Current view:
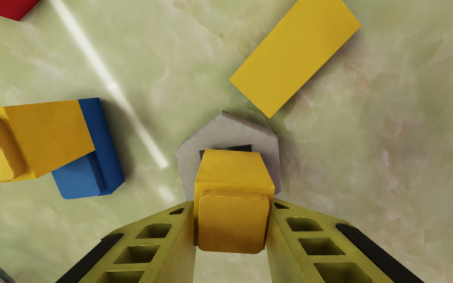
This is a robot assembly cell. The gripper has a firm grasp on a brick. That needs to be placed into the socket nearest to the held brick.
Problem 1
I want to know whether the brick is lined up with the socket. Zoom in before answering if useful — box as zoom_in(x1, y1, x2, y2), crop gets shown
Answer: zoom_in(160, 130, 300, 270)
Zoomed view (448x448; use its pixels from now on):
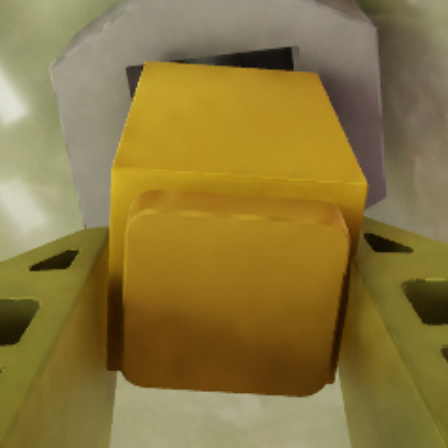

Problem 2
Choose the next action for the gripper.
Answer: Turn the brick 12 degrees counterclockwise, as seen from its back end. Then guide it straight in.

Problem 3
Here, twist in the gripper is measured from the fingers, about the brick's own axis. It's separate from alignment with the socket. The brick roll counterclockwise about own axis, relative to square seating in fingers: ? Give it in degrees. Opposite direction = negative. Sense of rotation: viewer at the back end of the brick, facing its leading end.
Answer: -7
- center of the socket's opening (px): (222, 135)
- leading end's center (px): (224, 144)
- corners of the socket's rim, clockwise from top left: (125, 66), (299, 45), (313, 200), (152, 217)
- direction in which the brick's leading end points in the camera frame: [0.00, -0.30, 0.95]
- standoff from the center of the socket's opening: 3.2 mm
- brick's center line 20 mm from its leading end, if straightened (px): (225, 201)
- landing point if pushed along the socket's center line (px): (224, 137)
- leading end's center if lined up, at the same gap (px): (222, 142)
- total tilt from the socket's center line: 1 degree
